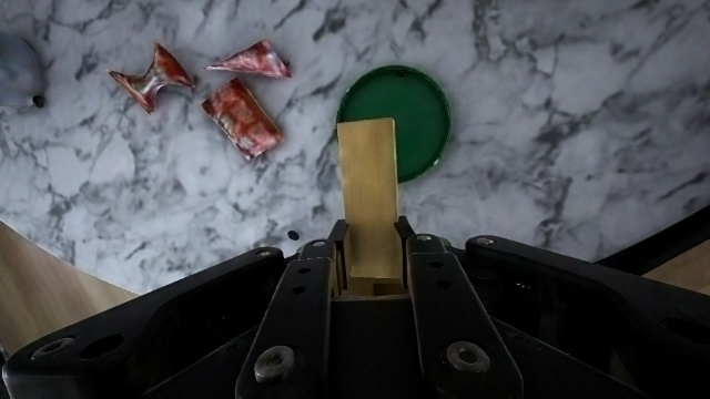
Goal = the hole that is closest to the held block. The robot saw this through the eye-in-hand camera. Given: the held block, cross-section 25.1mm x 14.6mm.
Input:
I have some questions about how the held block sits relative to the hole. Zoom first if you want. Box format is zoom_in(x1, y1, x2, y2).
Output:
zoom_in(230, 60, 550, 380)
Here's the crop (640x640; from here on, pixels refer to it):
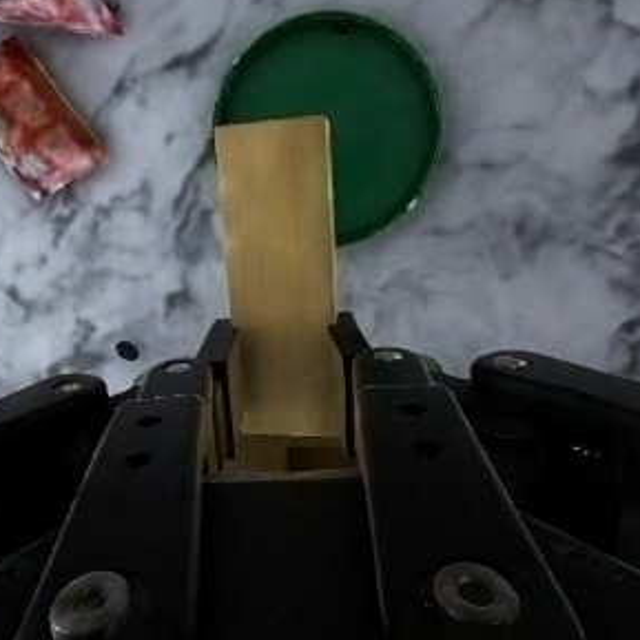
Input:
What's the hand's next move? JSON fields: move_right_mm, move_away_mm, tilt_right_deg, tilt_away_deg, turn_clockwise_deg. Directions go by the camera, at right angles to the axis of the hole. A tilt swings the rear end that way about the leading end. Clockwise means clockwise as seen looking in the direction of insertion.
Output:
{"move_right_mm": 8.9, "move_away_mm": 7.3, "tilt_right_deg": 0, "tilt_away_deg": -14, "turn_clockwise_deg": -5}
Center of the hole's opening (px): [328, 466]
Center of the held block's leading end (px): [293, 422]
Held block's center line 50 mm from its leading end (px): [280, 232]
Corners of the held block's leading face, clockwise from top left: [253, 408], [343, 411], [340, 438], [240, 434]
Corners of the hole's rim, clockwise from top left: [285, 446], [372, 447], [377, 489], [282, 486]
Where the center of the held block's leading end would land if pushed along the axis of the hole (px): [298, 487]
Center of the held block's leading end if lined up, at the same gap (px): [326, 403]
